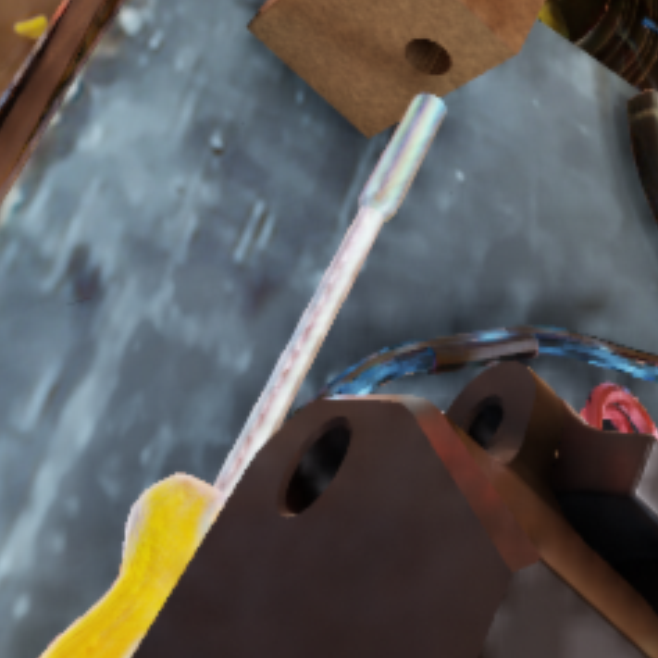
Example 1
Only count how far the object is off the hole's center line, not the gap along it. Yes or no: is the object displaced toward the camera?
No

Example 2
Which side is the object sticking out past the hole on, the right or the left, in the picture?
right

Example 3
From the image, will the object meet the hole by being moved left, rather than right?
Yes
